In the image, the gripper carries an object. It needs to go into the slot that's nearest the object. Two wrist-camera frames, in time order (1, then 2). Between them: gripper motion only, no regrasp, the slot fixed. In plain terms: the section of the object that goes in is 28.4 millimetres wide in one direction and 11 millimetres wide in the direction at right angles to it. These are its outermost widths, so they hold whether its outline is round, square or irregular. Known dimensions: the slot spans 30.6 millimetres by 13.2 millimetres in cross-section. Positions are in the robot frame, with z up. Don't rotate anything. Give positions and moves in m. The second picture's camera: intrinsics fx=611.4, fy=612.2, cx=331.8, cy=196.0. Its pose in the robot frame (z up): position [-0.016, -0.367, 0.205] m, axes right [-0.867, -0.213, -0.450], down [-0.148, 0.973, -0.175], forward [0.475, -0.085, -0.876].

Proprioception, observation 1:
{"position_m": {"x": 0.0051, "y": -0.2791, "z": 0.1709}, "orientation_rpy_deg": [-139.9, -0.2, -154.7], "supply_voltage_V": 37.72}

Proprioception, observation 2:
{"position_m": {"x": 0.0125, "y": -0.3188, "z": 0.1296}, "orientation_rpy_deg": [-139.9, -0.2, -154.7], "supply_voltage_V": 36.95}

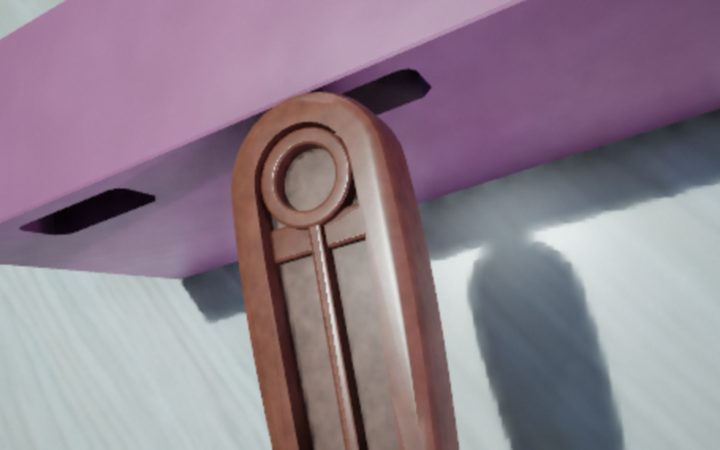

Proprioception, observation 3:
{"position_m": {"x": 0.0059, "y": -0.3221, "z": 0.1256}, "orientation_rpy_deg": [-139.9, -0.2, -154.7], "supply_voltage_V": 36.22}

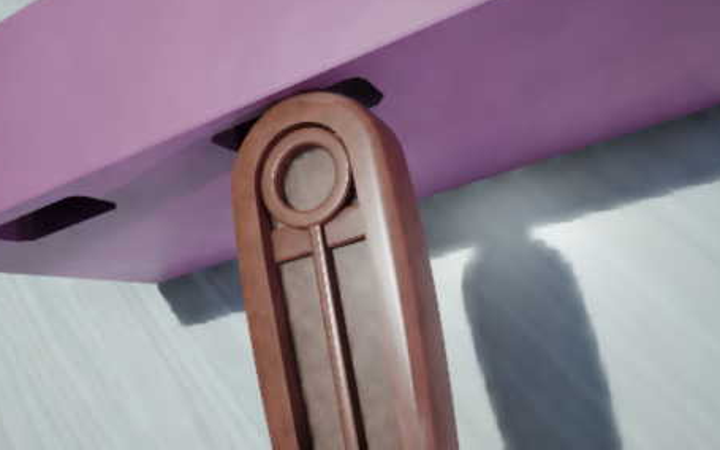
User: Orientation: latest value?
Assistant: [-139.9, -0.2, -154.7]
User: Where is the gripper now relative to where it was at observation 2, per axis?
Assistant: {"x": -0.0066, "y": -0.0033, "z": -0.0040}
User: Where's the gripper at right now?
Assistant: {"x": 0.0059, "y": -0.3221, "z": 0.1256}
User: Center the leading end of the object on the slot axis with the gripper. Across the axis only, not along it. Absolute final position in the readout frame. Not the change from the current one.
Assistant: {"x": 0.0096, "y": -0.3203, "z": 0.1207}
